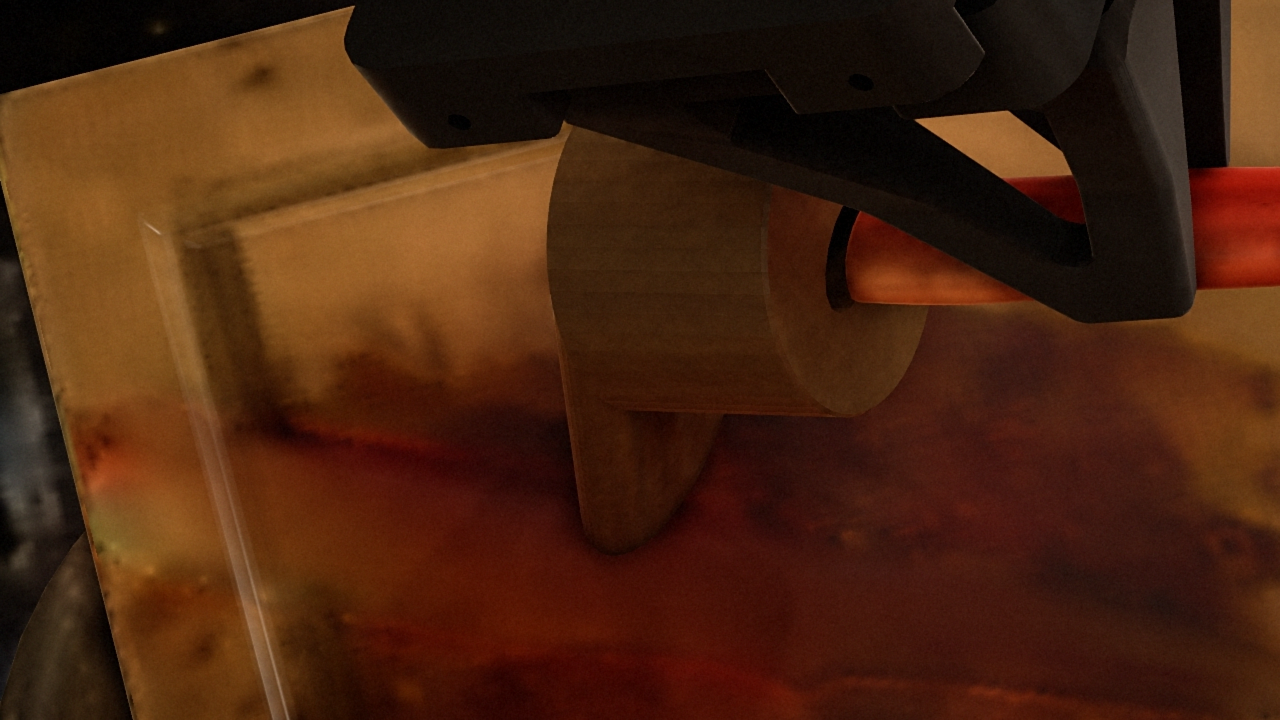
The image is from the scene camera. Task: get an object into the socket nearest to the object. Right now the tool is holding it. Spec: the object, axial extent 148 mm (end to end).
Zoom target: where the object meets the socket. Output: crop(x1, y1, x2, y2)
crop(690, 0, 1280, 590)
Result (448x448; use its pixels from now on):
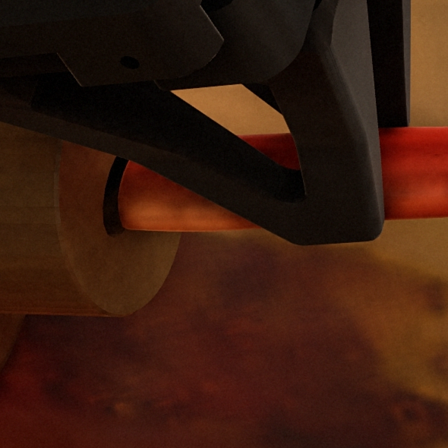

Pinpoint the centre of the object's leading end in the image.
(128, 186)

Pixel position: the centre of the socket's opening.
(124, 186)

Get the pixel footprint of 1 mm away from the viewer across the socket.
3.3

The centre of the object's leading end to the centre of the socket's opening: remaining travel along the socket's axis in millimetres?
0.6 mm

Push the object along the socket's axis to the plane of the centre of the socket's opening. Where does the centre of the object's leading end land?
(124, 186)

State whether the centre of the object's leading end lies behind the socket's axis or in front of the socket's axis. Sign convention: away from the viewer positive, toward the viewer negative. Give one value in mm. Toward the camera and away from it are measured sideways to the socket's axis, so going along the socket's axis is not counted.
0.2

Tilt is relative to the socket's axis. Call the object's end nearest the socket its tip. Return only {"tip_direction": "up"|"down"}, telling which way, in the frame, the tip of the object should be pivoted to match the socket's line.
{"tip_direction": "up"}

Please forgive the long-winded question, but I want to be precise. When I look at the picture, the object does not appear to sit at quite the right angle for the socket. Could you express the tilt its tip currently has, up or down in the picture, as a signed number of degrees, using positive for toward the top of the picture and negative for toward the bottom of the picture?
-3°
